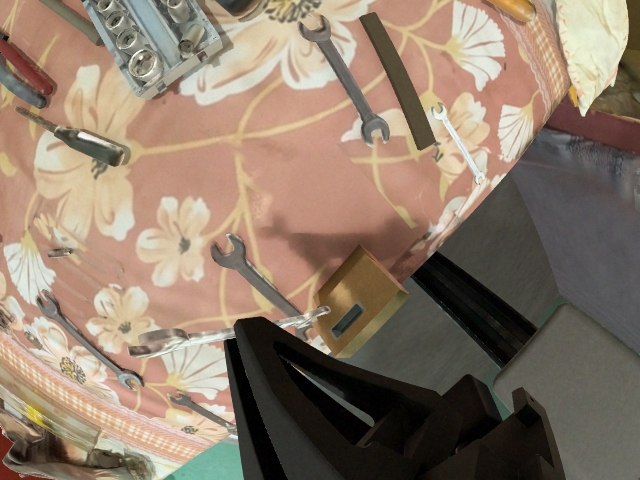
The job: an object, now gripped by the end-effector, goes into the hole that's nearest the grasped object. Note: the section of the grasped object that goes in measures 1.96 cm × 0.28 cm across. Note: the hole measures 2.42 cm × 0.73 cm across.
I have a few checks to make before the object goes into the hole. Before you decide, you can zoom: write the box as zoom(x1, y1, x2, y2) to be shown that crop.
zoom(250, 280, 370, 400)
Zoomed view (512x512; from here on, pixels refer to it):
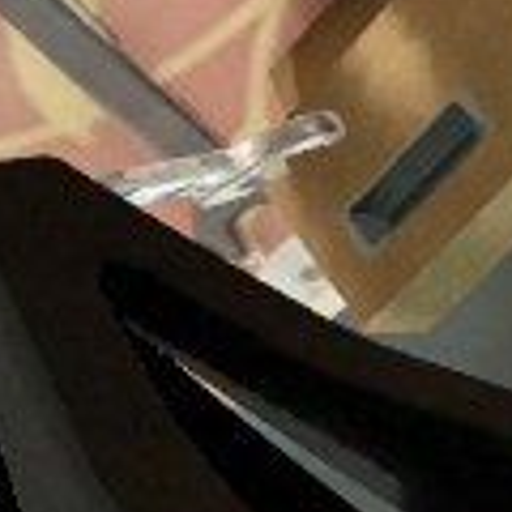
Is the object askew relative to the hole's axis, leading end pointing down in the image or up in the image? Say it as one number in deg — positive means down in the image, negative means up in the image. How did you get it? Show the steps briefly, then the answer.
Leading end at (307, 150)
30 mm back along its center line: (158, 182)
If it were straight, that would be at (149, 110)
The difference has a component of 66.5 px down in the image
At about 9.26 px/mm, that's 66.5 / 9.26 = 7.2 mm
Its back end leans asin(7.2 / 30) = 14° that way, so its leading end points up in the image
Final answer: -14
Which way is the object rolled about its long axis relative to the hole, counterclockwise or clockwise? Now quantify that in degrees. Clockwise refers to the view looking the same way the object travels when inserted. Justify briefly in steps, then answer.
Across its leading end, its midline runs from (302, 140) to (313, 159)
Matched to the hole, that would run from (300, 142) to (315, 157)
So it's rolled about 16° clockwise
Final answer: clockwise, 16 degrees
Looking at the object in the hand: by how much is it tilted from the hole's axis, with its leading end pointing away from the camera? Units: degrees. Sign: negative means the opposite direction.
6
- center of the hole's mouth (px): (413, 174)
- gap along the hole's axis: 26.2 mm
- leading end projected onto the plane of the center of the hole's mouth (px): (411, 173)
